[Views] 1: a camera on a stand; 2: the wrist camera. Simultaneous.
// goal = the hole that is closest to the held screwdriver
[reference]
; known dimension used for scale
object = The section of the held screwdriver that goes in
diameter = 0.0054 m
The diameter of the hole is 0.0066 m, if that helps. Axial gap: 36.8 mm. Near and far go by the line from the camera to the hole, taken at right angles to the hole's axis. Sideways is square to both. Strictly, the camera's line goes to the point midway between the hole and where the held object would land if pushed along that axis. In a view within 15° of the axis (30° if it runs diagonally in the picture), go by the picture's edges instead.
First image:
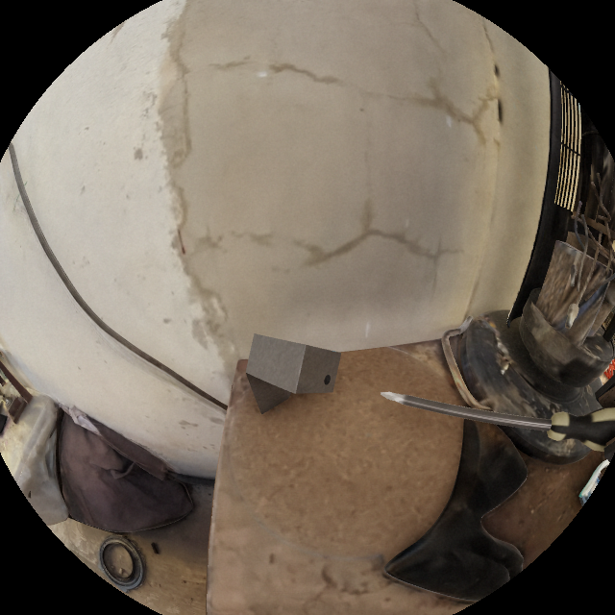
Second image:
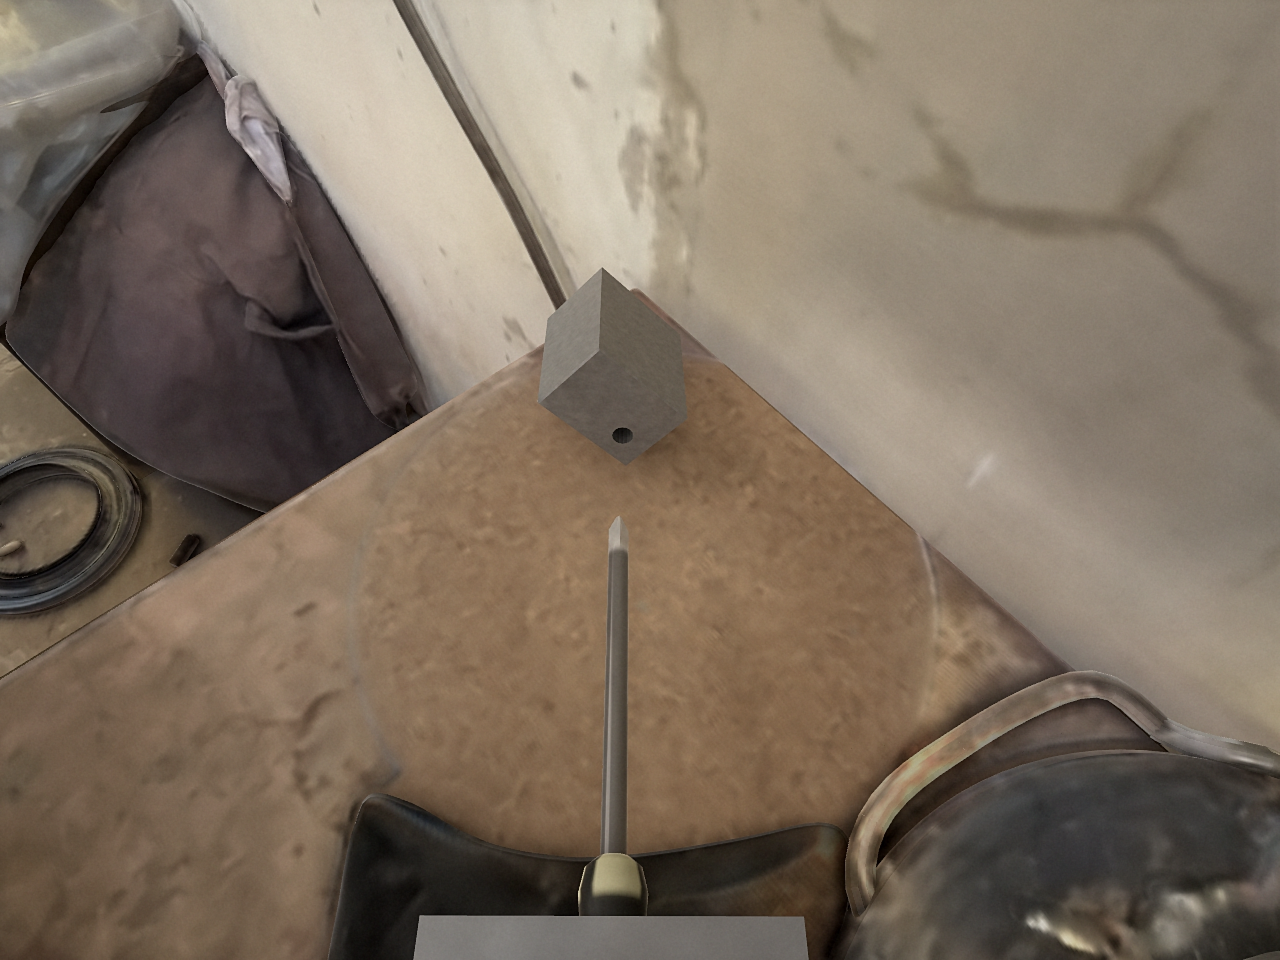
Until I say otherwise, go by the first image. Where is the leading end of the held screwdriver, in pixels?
[380, 393]

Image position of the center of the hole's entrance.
[327, 379]

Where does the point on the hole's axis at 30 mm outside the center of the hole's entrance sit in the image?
[370, 391]

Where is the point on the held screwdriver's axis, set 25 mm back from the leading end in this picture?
[425, 404]

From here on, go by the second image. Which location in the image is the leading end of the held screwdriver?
[618, 517]

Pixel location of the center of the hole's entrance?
[622, 435]

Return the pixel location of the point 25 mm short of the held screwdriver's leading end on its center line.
[617, 589]

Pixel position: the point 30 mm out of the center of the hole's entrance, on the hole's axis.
[622, 504]

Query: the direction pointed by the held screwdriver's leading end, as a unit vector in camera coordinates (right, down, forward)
[-0.01, -0.71, 0.71]

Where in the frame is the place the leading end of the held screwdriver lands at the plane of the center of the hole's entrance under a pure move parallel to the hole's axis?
[619, 431]

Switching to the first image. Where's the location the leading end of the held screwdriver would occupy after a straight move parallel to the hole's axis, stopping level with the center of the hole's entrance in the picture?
[325, 378]

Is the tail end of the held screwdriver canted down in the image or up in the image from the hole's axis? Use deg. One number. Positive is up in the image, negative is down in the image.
-1.3

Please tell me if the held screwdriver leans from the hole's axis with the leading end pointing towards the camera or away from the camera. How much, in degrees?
0.9° towards

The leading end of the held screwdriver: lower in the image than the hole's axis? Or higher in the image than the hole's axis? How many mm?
0.3 mm higher

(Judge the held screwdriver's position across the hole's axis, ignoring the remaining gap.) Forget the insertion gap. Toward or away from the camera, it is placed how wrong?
Too much toward the camera

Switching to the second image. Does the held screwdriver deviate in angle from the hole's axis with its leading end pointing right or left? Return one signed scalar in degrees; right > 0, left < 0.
0.5
